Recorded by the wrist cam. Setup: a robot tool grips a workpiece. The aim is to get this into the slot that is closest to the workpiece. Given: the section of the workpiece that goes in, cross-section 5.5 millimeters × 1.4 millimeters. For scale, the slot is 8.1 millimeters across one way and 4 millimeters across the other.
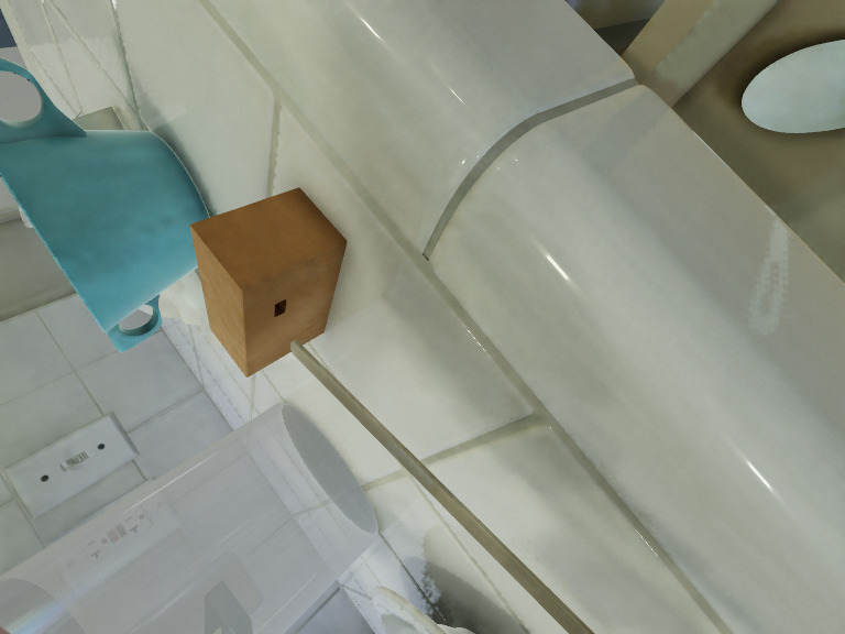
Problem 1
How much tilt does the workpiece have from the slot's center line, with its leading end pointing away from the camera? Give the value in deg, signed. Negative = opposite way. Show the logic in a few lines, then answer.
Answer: If it were straight, the workpiece would be seen about 70° from end-on
It's seen about 58° from end-on
Its rear end leans 70 - 58 = 12° closer to the camera, so its leading end points farther from the camera
Answer: +12
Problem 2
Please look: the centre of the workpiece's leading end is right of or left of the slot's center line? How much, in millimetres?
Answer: left, 3.7 mm
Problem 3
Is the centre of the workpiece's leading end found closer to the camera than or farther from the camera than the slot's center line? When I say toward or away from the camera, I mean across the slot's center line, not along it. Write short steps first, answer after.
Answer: Leading end at (292, 344), slot at (280, 308)
Gap along the axis ≈ 17.6 mm
Pushed straight in, it lands at (255, 297)
Its miss has a component of 23.4 px closer to the camera
Scale that way ≈ 1.55 px/mm
Offset = 23.4 / 1.55 = 15.1 mm
Answer: closer
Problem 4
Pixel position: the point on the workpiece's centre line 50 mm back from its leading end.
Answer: (429, 480)
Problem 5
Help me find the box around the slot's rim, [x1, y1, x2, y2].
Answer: [274, 299, 286, 316]
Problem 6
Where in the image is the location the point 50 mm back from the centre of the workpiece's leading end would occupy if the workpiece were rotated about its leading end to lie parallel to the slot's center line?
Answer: (414, 497)
